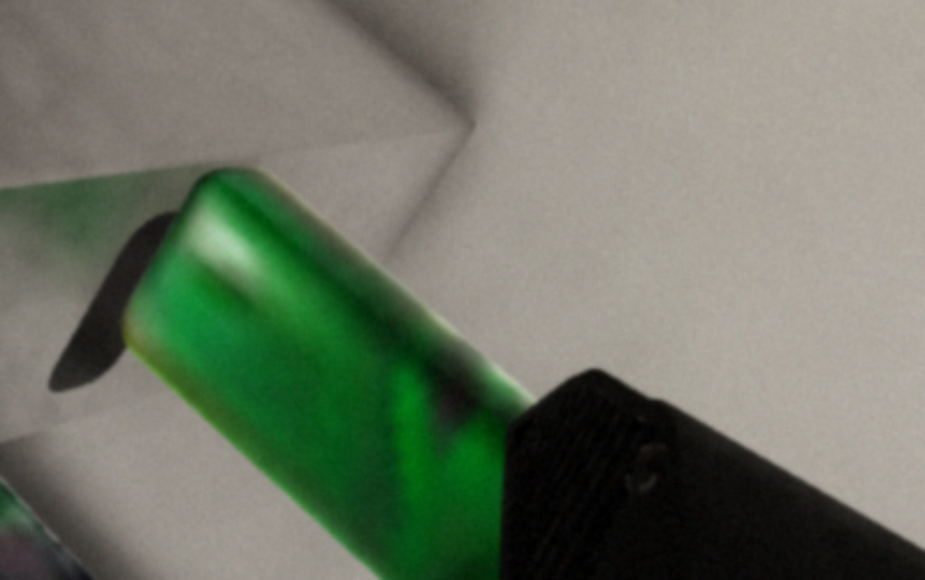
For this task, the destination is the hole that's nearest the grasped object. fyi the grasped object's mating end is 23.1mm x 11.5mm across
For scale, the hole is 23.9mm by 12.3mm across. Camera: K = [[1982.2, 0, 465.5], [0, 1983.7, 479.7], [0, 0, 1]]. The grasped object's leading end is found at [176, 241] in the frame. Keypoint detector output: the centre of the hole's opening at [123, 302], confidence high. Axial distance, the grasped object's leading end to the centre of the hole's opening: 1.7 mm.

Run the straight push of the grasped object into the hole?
No. Swing the grasped object's rear end 2° to the far side, pivoting on its leading end. Shift the grasped object 8.2 mm toward the bottom of the picture and 4.5 mm to the far side. Then guide it straight in.
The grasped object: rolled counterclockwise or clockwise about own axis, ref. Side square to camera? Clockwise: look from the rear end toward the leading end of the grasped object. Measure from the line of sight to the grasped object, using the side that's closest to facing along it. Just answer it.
counterclockwise
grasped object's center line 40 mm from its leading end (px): [461, 500]
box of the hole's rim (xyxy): [50, 209, 197, 392]
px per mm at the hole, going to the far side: 3.8
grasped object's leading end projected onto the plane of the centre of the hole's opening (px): [164, 230]
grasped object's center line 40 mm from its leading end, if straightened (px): [465, 502]
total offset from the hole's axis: 9.4 mm
